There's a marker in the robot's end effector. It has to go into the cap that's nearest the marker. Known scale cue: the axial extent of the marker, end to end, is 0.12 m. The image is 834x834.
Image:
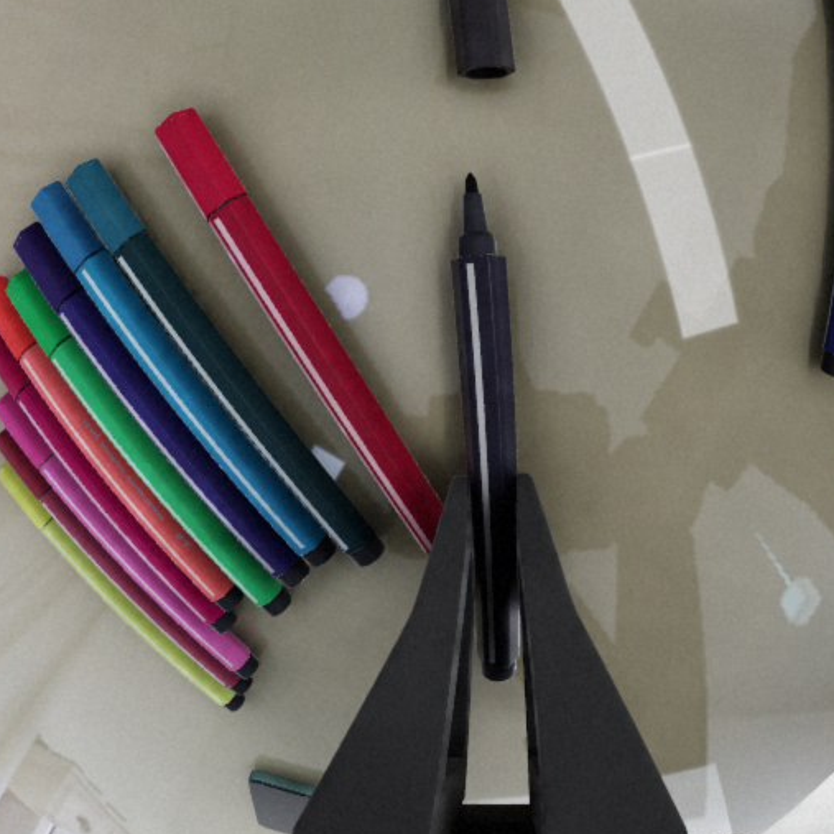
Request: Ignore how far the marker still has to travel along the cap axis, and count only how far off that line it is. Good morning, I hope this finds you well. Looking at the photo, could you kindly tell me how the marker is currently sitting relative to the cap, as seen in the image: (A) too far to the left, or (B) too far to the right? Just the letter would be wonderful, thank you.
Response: A
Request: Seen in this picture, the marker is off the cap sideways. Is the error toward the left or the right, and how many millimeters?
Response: Toward the left, 5.1 mm
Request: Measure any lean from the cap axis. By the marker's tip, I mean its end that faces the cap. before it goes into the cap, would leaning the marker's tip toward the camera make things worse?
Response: no
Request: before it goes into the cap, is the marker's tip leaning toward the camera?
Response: no
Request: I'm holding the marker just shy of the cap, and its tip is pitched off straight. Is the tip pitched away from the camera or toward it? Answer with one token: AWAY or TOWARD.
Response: AWAY
